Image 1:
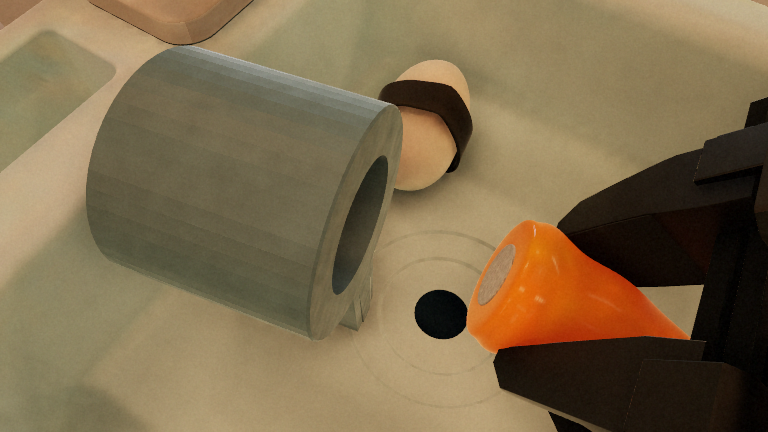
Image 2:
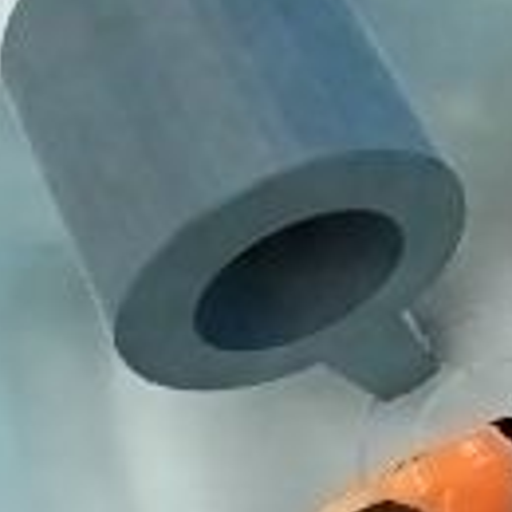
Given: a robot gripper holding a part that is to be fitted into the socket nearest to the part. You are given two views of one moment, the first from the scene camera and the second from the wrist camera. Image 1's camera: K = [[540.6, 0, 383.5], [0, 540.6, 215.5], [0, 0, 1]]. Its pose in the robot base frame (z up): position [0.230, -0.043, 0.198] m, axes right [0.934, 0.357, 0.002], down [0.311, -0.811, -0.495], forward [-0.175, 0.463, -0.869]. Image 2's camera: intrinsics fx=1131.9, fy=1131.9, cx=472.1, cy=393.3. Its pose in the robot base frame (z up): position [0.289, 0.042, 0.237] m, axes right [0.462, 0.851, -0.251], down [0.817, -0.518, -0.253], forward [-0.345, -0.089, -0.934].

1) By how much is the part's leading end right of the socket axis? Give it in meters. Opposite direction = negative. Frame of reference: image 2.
0.0006
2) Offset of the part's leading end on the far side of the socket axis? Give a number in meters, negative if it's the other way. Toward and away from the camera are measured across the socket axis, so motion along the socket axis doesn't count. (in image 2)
0.0021
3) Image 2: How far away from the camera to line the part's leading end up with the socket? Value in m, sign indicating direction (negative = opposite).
-0.0021
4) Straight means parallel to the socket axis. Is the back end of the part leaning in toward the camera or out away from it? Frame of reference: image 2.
away
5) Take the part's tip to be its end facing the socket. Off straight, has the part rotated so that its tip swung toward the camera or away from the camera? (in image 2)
Toward the camera
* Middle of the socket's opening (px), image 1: [362, 225]
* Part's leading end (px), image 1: [495, 273]
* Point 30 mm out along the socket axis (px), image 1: [483, 266]
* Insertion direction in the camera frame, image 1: [-0.93, -0.31, 0.17]
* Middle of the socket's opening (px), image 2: [301, 284]
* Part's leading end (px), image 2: [401, 466]
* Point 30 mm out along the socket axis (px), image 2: [386, 446]
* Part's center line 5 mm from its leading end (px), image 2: [417, 497]
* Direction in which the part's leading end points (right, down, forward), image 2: [-0.47, -0.88, 0.07]
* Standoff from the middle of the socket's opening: 0.0331 m
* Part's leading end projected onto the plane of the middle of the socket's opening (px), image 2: [308, 288]
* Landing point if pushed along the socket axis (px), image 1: [362, 228]
